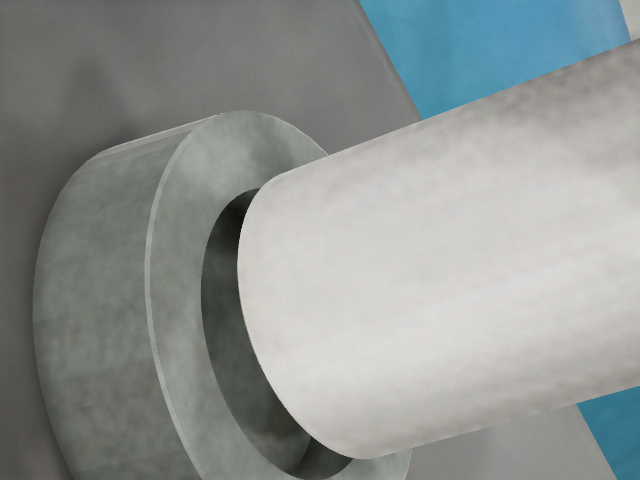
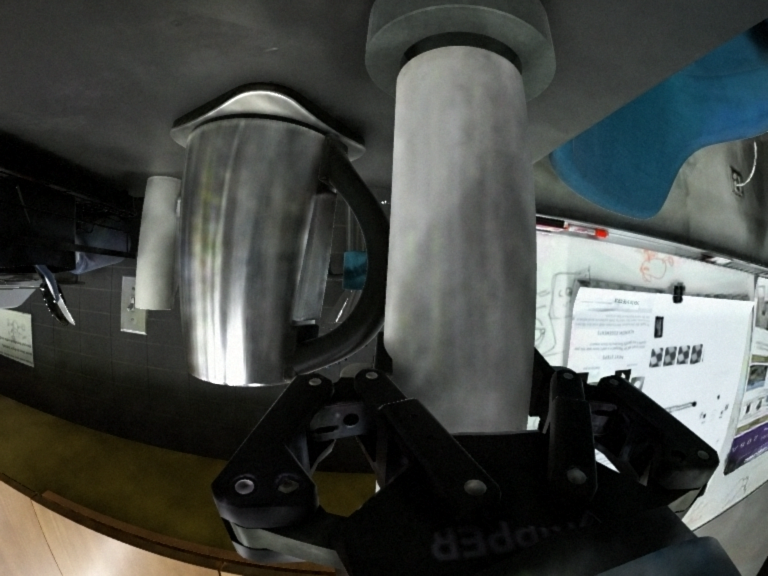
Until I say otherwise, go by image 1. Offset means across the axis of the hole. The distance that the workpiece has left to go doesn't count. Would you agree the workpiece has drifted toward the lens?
Yes

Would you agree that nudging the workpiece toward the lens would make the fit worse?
Yes

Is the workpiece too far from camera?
No

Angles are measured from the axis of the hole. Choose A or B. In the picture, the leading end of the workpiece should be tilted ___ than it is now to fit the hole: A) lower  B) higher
B

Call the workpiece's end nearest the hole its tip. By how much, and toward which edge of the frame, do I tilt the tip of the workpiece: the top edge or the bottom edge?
4.1° toward the top edge

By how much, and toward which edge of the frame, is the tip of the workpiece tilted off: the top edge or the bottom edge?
4.1° toward the bottom edge

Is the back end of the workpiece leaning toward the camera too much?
Yes

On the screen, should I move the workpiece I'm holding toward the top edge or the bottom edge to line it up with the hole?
bottom

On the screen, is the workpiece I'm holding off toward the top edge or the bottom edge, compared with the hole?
top
